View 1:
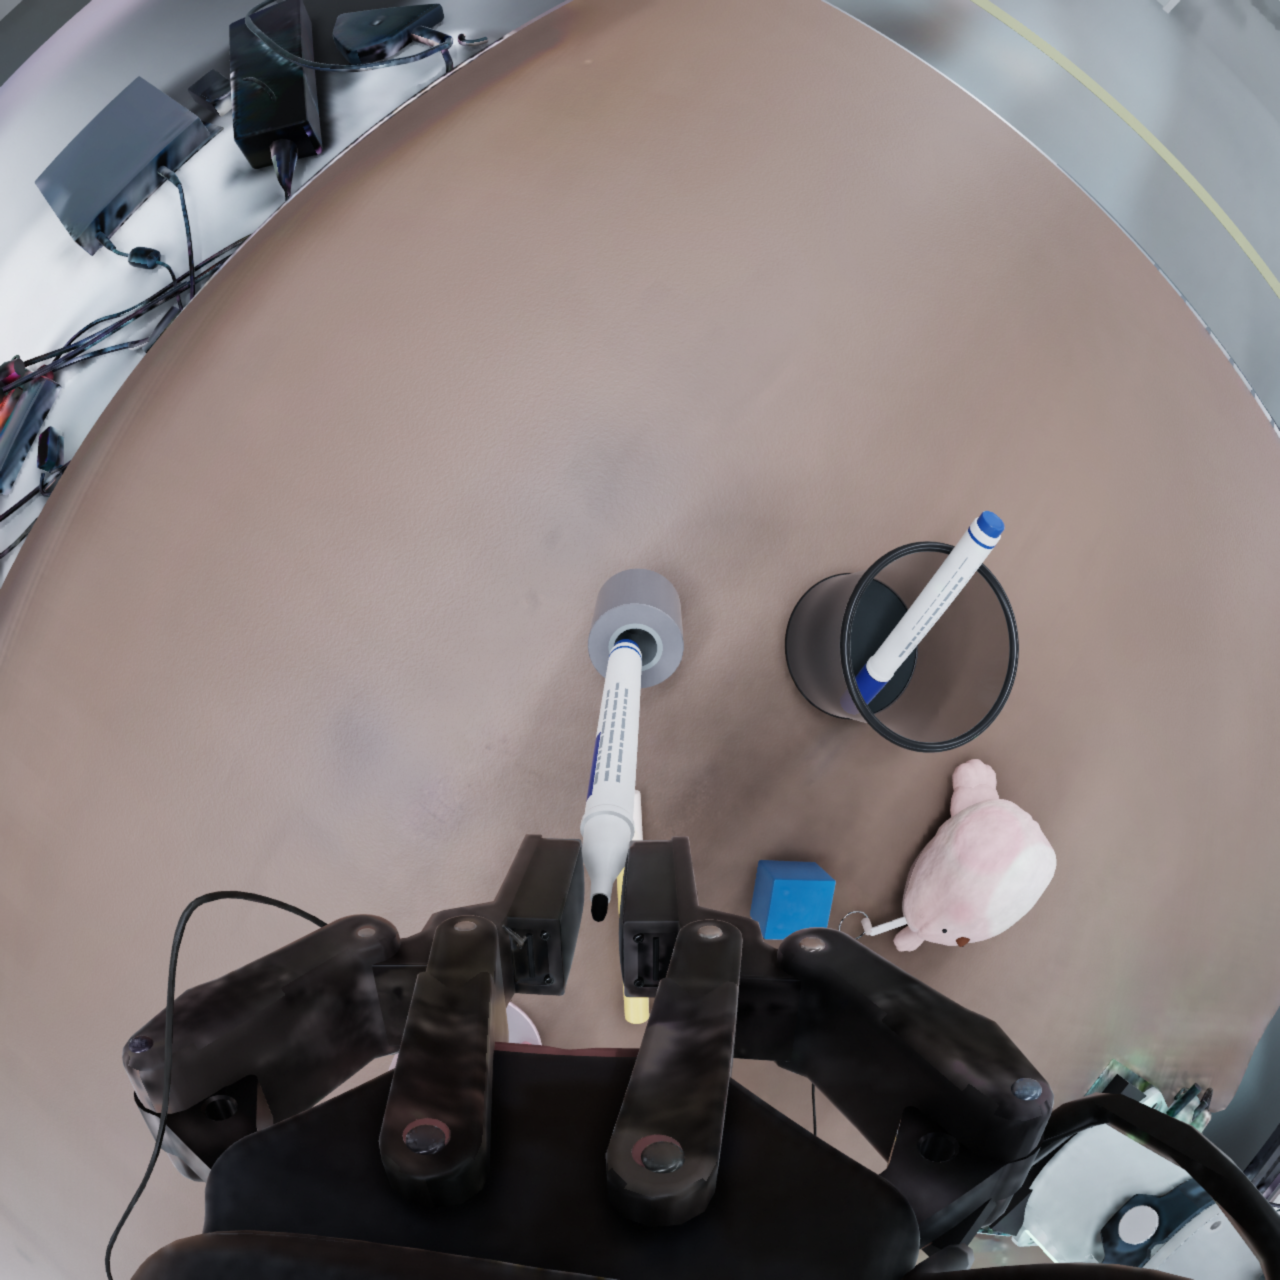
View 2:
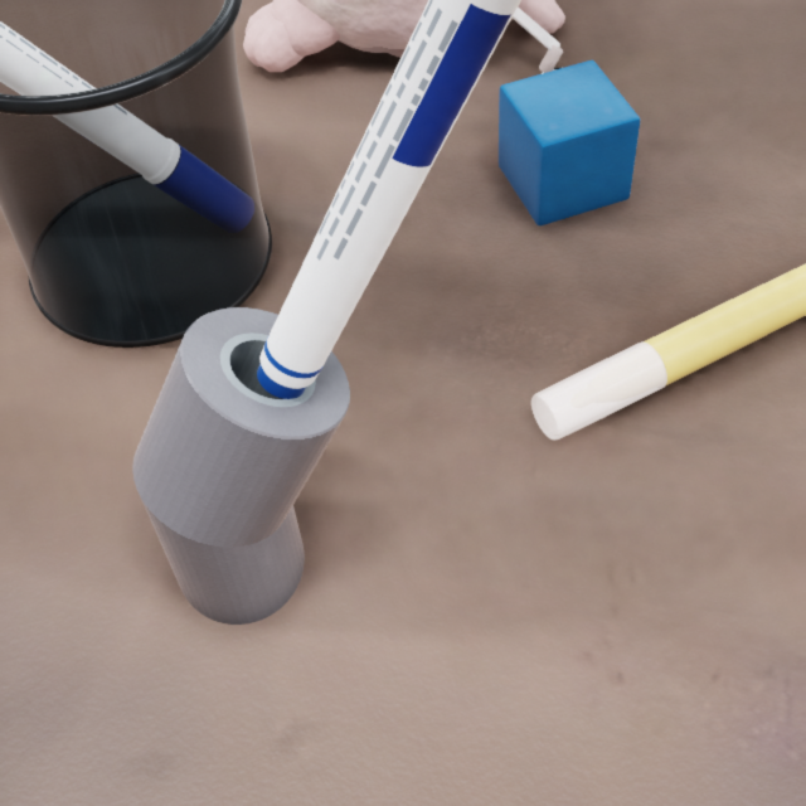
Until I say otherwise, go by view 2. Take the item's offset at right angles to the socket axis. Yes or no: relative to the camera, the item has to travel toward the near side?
No
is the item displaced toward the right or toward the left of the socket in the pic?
toward the right
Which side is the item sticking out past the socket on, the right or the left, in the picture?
right
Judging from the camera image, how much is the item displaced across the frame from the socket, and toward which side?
3.6 mm toward the right
